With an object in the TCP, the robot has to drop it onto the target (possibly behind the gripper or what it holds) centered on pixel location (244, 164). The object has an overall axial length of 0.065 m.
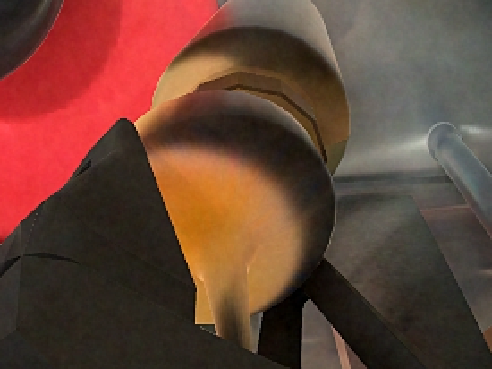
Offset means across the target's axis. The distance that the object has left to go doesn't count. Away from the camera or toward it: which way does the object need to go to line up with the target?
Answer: away
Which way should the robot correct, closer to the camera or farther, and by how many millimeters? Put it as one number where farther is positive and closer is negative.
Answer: +6 mm
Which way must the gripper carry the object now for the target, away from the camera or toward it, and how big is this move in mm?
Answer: Away from the camera, 6 mm.
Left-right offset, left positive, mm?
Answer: 8 mm
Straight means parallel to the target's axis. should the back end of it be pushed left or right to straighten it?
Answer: left
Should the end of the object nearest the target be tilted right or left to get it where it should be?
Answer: right
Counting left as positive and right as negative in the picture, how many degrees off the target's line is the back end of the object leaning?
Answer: -12°
